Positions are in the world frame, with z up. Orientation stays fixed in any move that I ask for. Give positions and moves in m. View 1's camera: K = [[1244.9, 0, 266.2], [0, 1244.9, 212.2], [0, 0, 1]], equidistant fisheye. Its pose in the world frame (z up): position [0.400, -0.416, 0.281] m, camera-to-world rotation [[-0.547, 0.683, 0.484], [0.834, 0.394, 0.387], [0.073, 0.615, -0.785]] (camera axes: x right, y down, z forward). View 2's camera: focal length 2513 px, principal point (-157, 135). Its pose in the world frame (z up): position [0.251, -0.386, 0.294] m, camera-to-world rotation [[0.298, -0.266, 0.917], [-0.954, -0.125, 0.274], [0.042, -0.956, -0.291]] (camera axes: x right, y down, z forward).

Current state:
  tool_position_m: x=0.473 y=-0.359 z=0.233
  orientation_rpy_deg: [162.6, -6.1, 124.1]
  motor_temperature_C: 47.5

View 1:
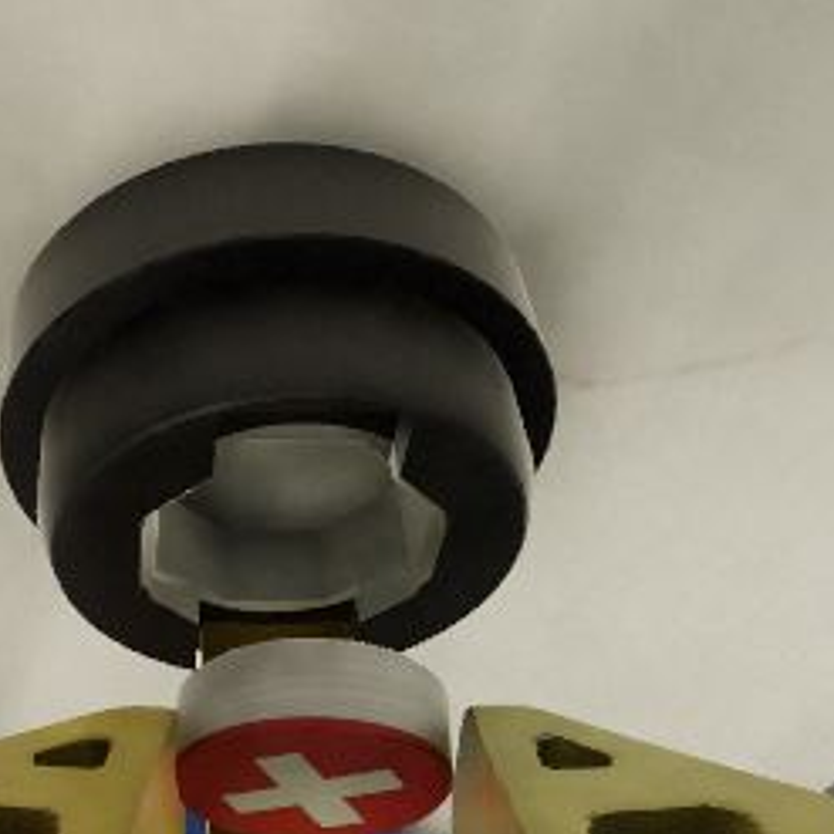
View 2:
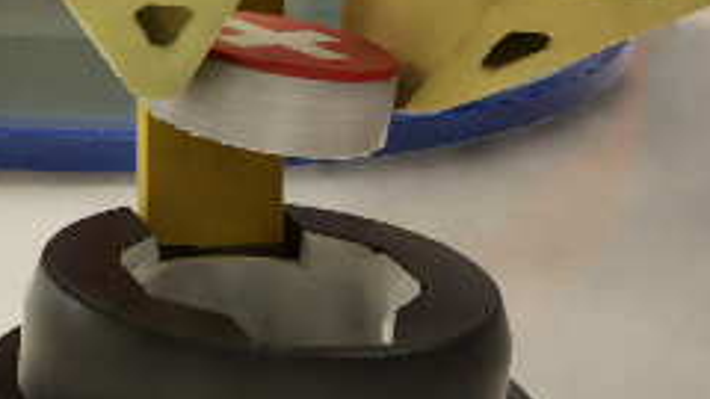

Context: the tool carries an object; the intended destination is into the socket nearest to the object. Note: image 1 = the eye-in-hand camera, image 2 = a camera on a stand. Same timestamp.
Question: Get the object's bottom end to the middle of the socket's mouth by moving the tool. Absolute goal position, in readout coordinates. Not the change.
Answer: x=0.469 y=-0.362 z=0.220
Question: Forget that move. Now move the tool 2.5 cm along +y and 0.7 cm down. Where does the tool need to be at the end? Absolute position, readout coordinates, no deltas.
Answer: x=0.473 y=-0.334 z=0.226
